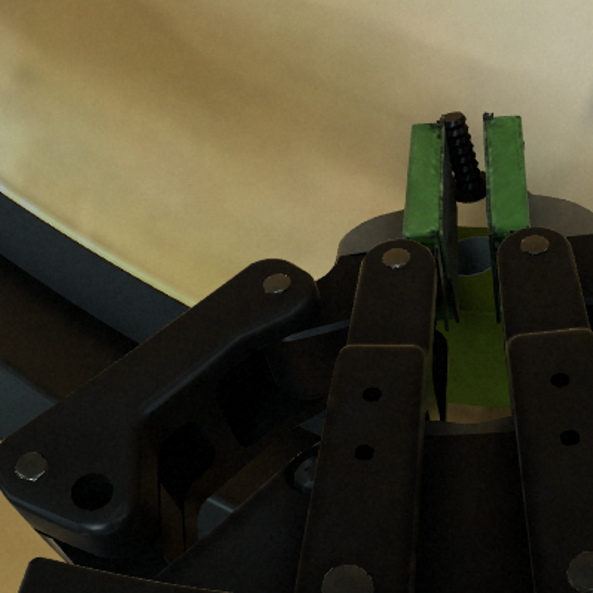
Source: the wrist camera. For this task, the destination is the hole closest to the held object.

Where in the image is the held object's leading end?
[473, 196]

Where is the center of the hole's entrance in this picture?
[471, 255]

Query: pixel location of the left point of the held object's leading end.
[452, 202]

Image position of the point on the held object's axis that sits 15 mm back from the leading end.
[456, 135]

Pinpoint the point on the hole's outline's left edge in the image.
[442, 263]

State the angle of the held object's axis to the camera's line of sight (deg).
62°

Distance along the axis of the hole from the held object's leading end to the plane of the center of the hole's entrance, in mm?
11 mm

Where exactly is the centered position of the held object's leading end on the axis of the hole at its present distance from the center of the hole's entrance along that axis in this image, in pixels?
[460, 215]

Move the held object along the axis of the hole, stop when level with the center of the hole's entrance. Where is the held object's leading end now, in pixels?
[484, 236]

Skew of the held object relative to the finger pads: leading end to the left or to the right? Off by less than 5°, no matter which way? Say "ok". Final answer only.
Right

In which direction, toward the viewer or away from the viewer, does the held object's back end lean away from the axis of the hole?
Away

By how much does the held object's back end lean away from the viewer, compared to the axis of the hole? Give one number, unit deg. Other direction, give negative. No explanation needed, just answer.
+6

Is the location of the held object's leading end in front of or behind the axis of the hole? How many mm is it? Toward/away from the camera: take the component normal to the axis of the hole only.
Behind, 6 mm

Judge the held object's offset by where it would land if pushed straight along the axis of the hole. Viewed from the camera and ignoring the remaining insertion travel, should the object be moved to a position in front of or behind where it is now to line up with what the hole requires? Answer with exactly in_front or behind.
in_front
